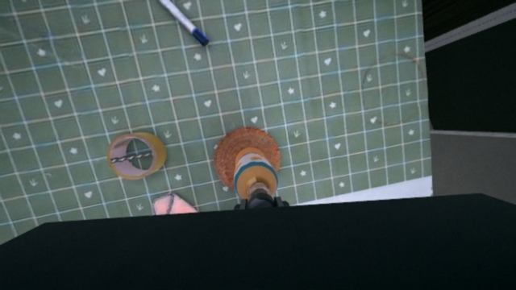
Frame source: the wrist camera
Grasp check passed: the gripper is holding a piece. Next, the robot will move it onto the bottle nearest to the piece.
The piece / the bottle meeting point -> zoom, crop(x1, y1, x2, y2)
crop(210, 160, 310, 260)
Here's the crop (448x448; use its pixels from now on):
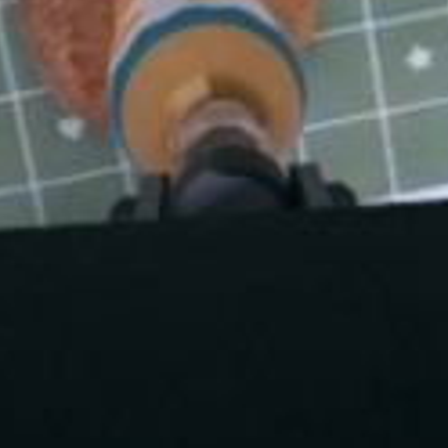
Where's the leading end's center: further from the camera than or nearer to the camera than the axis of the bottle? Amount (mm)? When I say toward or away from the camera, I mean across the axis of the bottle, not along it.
Further, 6.4 mm
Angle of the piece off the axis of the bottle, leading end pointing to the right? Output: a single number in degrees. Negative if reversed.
4
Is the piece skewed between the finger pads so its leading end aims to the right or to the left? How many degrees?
Can't tell exactly from this view: somewhere between 26 degrees left and 3 degrees right. I'd look again from closer, or from another side.
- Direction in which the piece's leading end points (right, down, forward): [-0.03, -0.14, 0.99]
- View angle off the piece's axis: 27 degrees
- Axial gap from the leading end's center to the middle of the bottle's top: 5.1 mm
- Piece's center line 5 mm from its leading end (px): [232, 207]
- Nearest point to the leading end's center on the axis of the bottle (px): [227, 173]
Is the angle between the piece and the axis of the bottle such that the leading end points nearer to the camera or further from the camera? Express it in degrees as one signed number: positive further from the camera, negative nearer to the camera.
0
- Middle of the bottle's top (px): [225, 164]
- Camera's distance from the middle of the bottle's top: 21.1 cm
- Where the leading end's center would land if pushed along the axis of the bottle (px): [228, 188]
